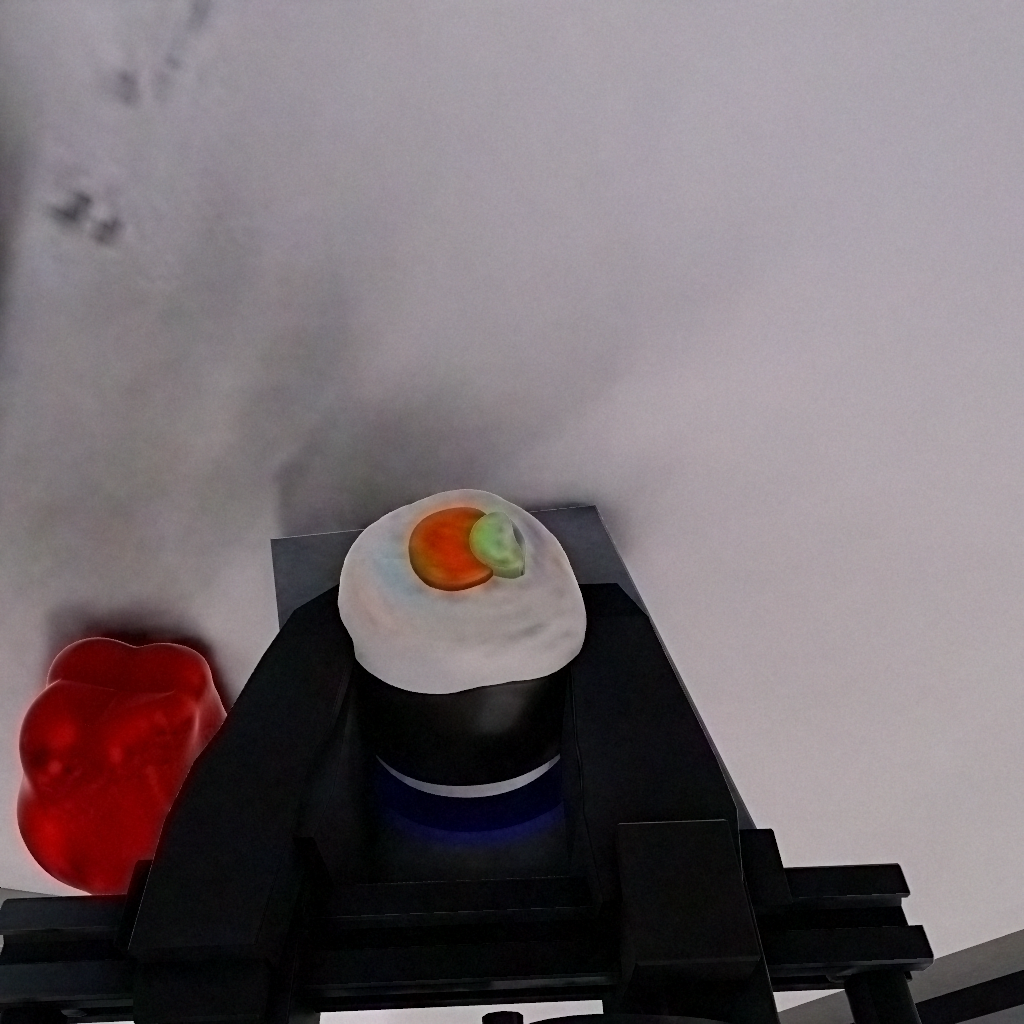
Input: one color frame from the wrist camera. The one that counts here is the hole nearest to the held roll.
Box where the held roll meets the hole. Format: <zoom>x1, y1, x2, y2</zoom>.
<zoom>260, 440, 750, 930</zoom>
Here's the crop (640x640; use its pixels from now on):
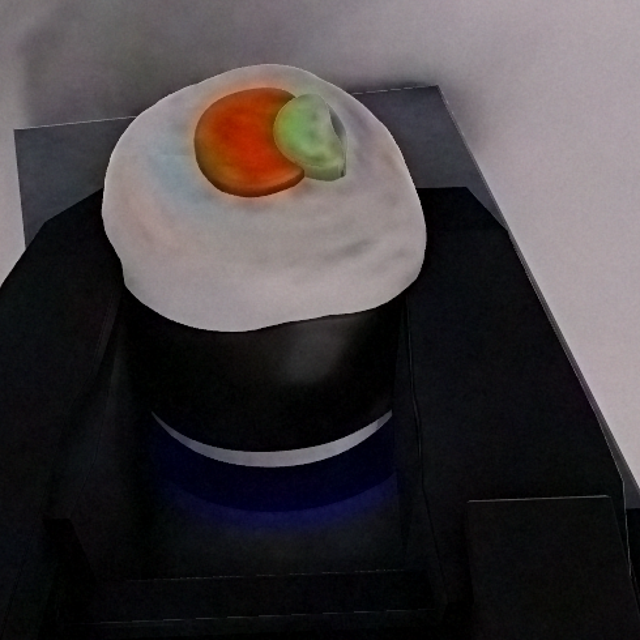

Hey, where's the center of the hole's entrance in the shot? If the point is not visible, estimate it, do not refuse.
(274, 375)

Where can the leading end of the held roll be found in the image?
(274, 350)

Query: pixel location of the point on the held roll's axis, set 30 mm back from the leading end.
(266, 186)

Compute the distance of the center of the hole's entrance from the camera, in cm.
13.4 cm

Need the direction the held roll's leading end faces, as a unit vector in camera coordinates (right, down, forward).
[-0.01, 0.74, 0.67]

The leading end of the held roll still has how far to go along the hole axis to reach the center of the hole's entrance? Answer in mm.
2.5 mm

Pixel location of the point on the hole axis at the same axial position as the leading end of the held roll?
(276, 364)

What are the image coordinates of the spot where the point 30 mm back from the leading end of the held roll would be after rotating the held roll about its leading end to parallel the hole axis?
(303, 195)

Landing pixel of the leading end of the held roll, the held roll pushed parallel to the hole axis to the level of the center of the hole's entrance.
(272, 361)

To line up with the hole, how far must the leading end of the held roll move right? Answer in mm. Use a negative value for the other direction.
0.5

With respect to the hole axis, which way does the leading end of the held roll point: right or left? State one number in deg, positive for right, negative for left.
7.6

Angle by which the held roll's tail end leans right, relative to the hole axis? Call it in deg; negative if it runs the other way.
-7.6

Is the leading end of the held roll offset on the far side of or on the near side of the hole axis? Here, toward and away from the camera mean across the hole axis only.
Far side

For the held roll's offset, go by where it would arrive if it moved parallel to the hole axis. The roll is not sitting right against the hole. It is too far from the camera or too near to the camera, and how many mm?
Too far from the camera, by 2.0 mm.

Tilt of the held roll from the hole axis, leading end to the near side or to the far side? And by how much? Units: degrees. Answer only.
Near side, 0.8°
